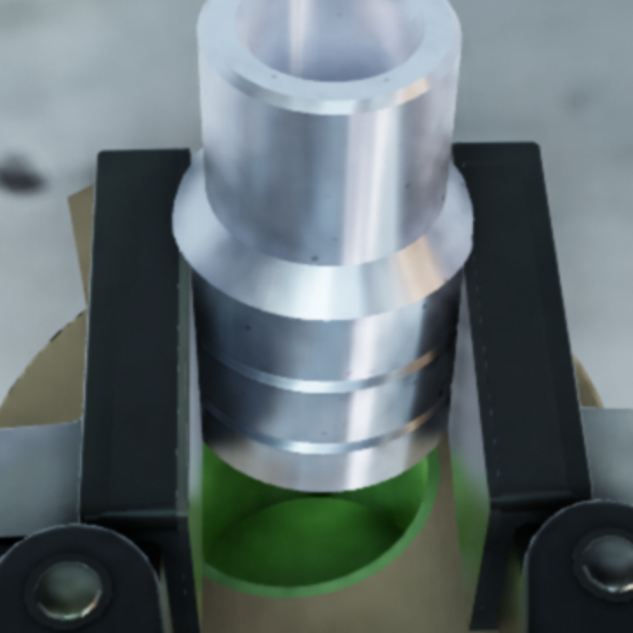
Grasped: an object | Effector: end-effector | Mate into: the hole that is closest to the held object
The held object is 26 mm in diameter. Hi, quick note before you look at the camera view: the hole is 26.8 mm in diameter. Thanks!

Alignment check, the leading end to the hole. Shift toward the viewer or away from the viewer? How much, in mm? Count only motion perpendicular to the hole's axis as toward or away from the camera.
0.4 mm toward
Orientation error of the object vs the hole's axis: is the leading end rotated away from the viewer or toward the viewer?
toward
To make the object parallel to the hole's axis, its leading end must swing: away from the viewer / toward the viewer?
away
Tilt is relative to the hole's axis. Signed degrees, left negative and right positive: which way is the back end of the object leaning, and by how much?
+5°
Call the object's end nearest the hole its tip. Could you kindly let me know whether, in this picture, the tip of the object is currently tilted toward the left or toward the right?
The tip is tilted toward the left.
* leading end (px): [321, 388]
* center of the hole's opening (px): [294, 471]
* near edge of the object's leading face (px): [337, 497]
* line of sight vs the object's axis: 41 deg
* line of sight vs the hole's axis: 35 deg
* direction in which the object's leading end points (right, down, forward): [-0.06, 0.66, 0.75]
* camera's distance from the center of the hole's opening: 16.2 cm
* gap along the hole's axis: 12.6 mm
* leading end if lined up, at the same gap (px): [284, 396]
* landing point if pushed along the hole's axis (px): [329, 462]
